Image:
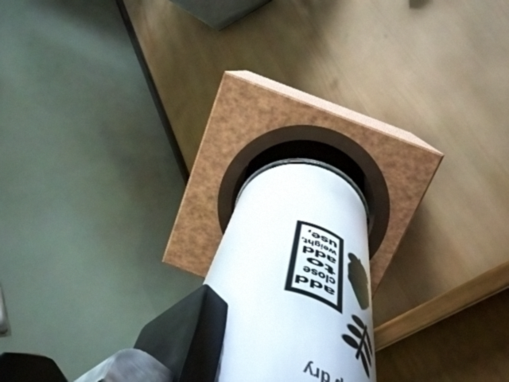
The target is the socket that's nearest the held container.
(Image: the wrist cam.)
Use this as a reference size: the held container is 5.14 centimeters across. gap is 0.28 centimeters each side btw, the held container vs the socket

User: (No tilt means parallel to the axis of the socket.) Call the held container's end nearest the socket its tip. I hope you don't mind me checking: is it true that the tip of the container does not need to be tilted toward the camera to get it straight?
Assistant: Yes
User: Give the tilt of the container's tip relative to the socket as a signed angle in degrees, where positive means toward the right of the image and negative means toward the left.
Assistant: +3°
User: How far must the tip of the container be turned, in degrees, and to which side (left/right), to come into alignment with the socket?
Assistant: 3 degrees, left
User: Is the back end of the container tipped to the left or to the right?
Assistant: left
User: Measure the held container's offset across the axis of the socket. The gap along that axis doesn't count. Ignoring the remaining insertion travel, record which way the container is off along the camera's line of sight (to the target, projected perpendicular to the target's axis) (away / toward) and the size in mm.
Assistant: Away, 0.9 mm
